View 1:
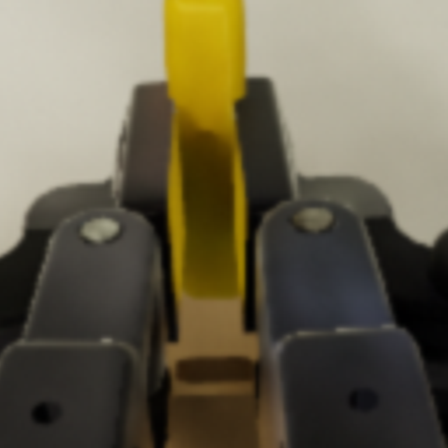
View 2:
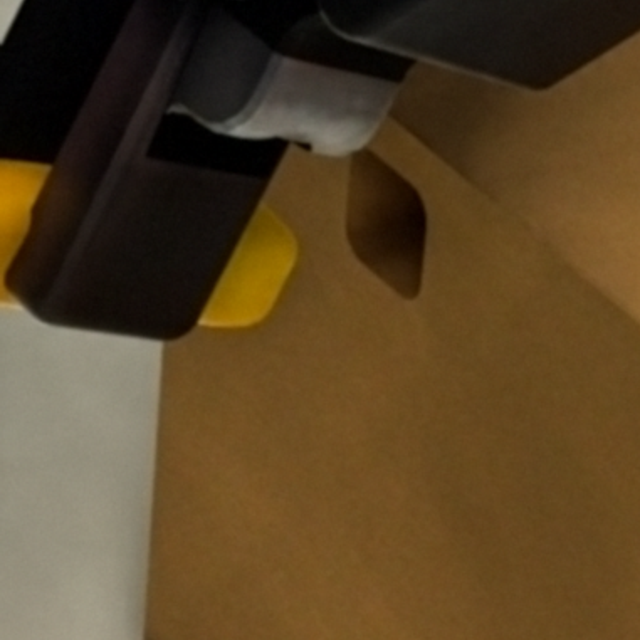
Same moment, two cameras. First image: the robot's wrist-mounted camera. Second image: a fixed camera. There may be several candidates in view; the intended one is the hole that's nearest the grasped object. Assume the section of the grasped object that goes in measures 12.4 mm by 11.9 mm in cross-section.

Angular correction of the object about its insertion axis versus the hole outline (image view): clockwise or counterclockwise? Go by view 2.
counterclockwise

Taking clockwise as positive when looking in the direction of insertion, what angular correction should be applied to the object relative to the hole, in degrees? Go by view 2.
-6°

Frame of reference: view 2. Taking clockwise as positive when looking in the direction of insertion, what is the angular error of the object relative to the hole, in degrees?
6°

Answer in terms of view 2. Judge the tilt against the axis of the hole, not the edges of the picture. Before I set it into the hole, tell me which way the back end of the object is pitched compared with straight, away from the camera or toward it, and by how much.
Toward the camera by 15°

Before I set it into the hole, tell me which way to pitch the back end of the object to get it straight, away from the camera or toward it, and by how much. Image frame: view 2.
Away from the camera by 15°

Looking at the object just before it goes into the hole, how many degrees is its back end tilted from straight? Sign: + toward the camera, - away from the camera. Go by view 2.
+15°

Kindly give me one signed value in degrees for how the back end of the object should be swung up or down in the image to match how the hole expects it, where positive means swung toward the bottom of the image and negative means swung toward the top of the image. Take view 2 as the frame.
+16°
